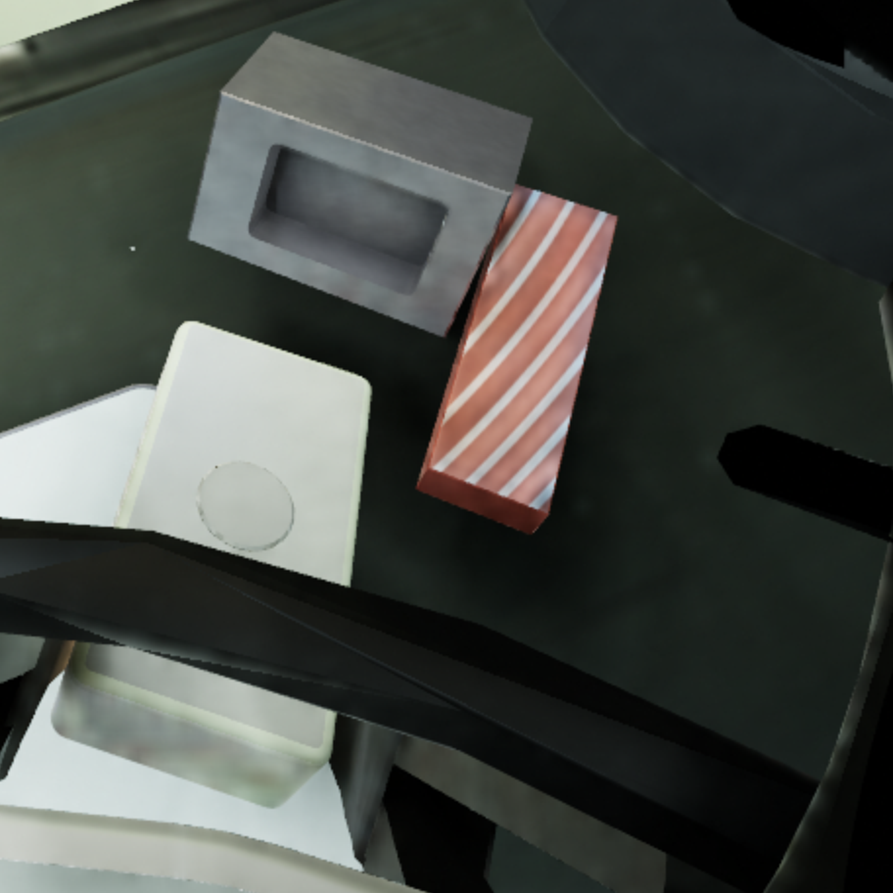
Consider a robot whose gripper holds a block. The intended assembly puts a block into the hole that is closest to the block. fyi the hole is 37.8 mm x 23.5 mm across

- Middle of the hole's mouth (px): (343, 221)
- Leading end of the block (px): (262, 381)
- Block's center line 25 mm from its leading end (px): (237, 488)
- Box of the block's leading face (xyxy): [161, 312, 373, 445]
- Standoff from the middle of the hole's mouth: 37.4 mm
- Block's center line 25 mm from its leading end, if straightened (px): (218, 468)
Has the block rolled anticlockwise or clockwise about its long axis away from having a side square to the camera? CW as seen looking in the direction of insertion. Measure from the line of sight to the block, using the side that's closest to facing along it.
Clockwise
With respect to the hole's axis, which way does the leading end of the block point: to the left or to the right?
Left
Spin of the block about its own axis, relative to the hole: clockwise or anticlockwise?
Clockwise
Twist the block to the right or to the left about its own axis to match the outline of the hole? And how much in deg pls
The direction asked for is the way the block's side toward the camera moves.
5.2° left
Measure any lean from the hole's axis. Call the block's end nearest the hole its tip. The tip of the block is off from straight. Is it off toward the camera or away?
toward
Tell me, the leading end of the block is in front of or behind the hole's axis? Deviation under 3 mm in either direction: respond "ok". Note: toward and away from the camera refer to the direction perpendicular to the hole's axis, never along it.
Behind
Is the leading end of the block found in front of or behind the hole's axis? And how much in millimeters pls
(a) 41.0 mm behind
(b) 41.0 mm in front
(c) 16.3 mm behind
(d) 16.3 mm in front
c
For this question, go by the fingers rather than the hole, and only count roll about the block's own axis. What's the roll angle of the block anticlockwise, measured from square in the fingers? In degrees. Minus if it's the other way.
-0.2
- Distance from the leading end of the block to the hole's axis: 16.3 mm
